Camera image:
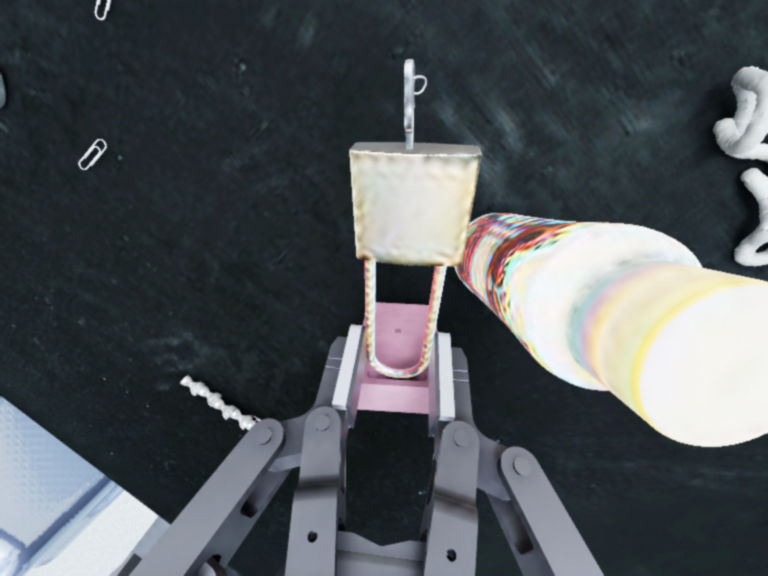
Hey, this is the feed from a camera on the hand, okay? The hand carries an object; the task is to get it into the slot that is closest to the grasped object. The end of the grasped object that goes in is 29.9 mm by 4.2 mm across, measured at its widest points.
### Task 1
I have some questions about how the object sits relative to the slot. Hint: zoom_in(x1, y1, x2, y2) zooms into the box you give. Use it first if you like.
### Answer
zoom_in(210, 130, 560, 480)
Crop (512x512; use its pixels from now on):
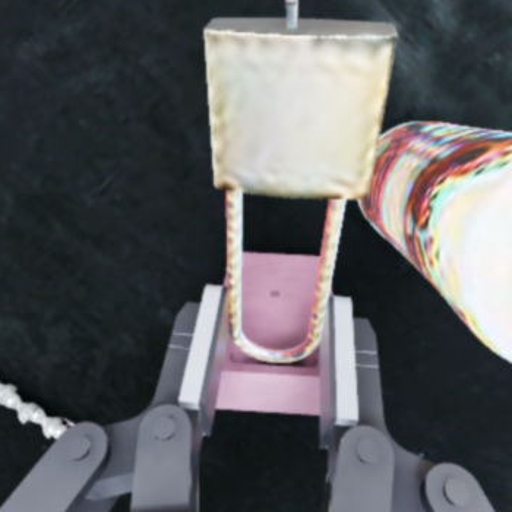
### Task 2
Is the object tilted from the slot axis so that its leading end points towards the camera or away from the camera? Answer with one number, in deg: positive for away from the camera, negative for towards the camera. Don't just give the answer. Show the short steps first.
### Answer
If it were straight, the object would be seen about 43° from end-on
It's seen about 37° from end-on
Its back end leans 43 - 37 = 6° towards the camera, so its leading end points away from the camera
So: +6
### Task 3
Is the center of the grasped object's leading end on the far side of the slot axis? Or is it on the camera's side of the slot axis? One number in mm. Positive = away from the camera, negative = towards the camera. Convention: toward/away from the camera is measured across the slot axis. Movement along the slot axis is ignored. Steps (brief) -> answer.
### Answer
Leading end at (273, 359), slot at (273, 359)
Gap along the axis ≈ 5.0 mm
Pushed straight in, it lands at (272, 370)
Its miss has a component of 10.8 px towards the camera
Scale that way ≈ 2.19 px/mm
Offset = 10.8 / 2.19 = 4.9 mm
So: -4.9
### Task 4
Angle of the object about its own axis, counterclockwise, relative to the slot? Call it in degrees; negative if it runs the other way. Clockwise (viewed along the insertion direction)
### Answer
-4
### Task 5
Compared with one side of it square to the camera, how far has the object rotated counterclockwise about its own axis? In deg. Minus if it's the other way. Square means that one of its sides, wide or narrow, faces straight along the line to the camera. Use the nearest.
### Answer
-4
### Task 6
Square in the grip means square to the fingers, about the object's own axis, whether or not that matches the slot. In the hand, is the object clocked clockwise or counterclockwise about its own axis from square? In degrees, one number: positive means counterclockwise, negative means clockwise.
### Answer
-2
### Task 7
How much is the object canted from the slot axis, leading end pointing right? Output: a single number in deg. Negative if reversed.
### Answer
+1
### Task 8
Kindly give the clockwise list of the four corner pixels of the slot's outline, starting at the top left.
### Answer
(230, 351), (317, 356), (318, 368), (228, 362)
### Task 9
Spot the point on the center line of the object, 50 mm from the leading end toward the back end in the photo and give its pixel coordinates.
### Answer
(277, 246)
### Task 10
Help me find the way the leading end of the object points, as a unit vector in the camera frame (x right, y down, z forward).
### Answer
[0.00, 0.79, 0.61]
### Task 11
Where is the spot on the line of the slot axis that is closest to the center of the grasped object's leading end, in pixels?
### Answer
(274, 349)
